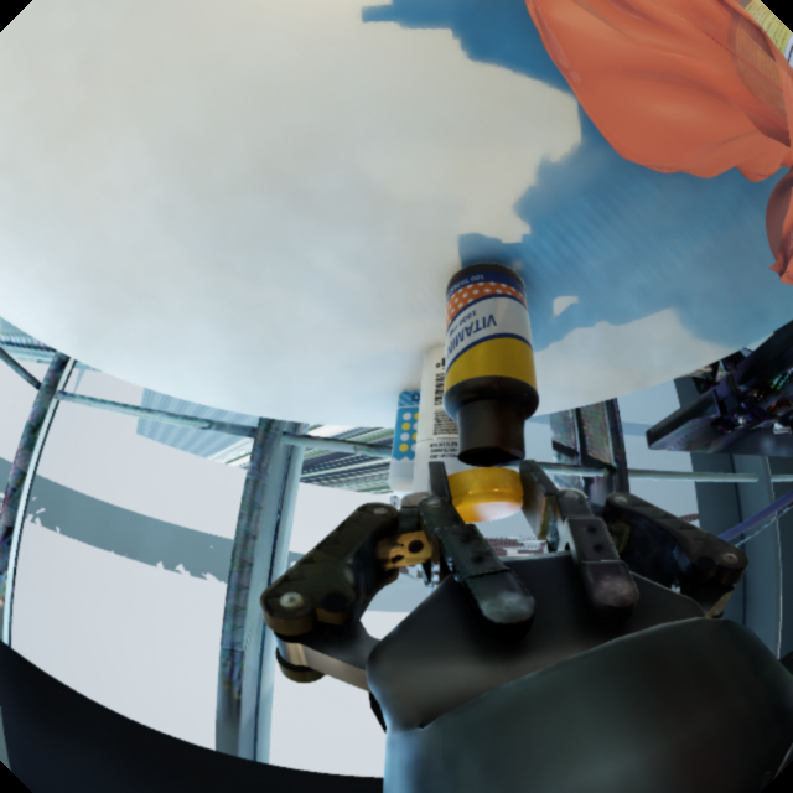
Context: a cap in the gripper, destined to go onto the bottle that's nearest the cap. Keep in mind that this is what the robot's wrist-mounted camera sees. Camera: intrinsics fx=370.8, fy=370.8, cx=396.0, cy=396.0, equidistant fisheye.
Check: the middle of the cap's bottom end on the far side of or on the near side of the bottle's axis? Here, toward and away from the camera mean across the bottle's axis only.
Far side
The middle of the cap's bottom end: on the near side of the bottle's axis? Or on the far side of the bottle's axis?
Far side
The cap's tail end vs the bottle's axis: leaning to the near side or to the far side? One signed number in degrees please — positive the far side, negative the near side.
-5
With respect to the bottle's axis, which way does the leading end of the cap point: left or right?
Left
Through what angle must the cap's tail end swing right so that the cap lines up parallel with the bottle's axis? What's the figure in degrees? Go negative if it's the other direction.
-8
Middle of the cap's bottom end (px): [479, 482]
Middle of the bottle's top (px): [491, 458]
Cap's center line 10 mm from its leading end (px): [481, 502]
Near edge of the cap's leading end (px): [478, 467]
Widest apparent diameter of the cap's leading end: 84 px
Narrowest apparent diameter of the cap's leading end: 27 px
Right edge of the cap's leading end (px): [520, 477]
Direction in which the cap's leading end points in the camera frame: [-0.01, -0.84, 0.54]
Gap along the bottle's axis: 9.6 mm
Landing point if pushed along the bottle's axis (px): [479, 463]
